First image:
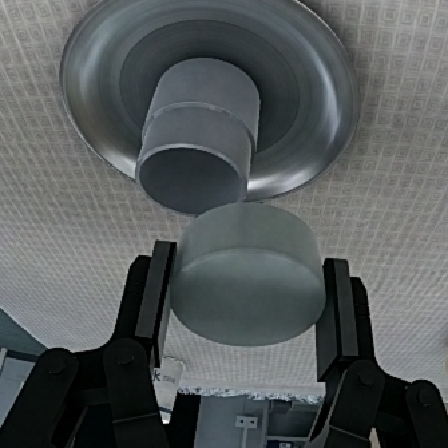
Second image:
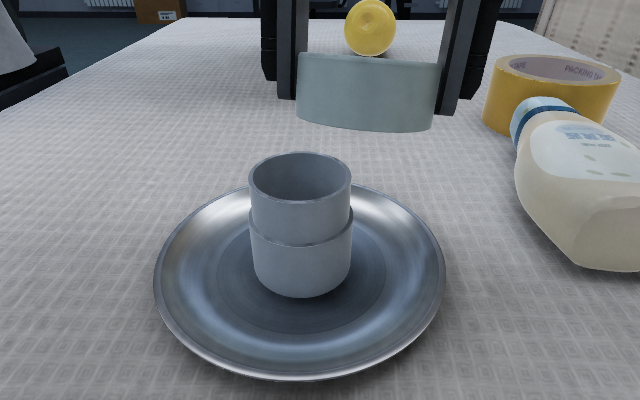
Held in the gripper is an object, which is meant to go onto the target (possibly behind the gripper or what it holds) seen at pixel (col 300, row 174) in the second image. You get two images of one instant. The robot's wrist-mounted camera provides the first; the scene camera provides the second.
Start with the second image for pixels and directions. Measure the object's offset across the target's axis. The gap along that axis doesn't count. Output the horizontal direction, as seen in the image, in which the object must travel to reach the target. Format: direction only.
left
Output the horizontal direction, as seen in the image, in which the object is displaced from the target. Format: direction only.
right
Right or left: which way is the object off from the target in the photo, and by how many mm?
Right, 25 mm
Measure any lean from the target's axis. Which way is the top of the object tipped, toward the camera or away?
away
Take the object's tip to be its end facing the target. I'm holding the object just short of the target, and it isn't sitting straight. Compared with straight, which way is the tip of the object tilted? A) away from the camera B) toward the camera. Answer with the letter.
B
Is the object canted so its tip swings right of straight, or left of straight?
Left
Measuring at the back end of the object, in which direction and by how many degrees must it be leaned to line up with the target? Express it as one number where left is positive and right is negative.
+4°
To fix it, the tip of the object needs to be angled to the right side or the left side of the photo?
It needs to be angled to the right side.
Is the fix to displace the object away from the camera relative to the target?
Yes
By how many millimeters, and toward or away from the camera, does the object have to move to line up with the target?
6 mm away from the camera.
